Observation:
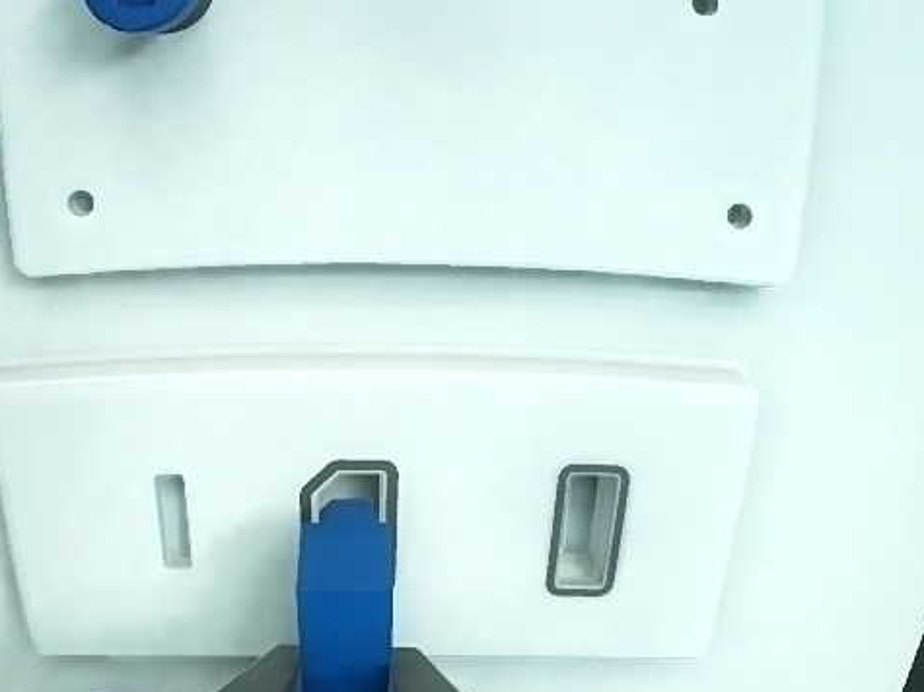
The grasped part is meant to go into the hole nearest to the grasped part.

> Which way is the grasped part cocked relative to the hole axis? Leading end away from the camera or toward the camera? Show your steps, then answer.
If it were straight, the grasped part would be seen about 29° from end-on
It's seen about 33° from end-on
Its tail end leans 33 - 29 = 4° away from the camera, so its leading end points toward the camera
=> Toward
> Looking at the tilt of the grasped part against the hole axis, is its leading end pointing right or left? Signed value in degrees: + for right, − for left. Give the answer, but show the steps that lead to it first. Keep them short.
Leading end at (346, 545)
20 mm back along its center line: (346, 626)
If it were straight, that would be at (346, 617)
The difference has a component of 0.3 px right
At about 7.4 px/mm, that's 0.3 / 7.4 = 0.0 mm
Its tail end leans asin(0.0 / 20) = 0° that way
=> 0
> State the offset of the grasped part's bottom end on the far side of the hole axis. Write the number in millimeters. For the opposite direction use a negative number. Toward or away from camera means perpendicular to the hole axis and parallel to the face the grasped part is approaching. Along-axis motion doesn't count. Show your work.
Leading end at (346, 545), hole at (348, 529)
Gap along the axis ≈ 1.8 mm
Pushed straight in, it lands at (346, 540)
Its miss has a component of 10.5 px away from the camera
Scale that way ≈ 5.75 px/mm
Offset = 10.5 / 5.75 = 1.8 mm
=> +1.8
